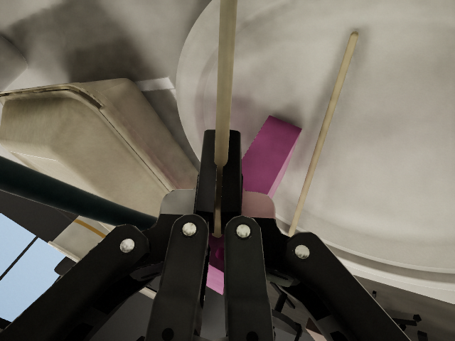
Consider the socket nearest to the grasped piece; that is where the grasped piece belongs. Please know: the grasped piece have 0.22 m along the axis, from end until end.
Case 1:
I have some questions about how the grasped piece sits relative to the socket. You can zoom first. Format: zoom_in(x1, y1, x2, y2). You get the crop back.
zoom_in(150, 180, 250, 280)
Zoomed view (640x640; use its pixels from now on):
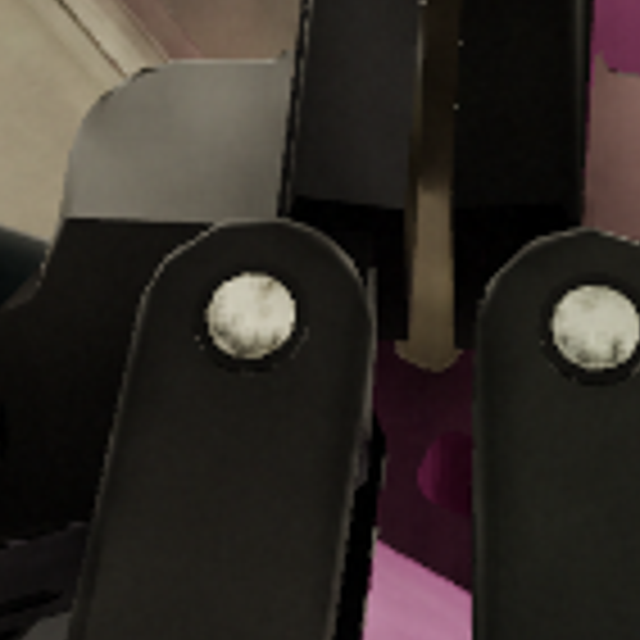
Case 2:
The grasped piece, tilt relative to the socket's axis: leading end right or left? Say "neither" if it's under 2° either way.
neither
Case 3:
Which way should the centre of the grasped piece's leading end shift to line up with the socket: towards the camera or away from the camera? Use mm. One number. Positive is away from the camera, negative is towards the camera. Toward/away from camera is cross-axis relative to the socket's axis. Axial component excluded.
-8.6
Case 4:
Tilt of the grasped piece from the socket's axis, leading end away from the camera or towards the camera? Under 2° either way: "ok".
towards
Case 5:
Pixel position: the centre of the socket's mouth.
(459, 472)
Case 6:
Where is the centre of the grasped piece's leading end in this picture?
(430, 346)
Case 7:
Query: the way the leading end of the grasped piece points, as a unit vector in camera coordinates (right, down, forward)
[-0.05, 0.78, 0.62]
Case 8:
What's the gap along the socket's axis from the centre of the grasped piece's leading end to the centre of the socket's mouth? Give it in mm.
1.3 mm
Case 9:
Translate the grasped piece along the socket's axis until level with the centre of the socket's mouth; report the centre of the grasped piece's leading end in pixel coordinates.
(430, 352)
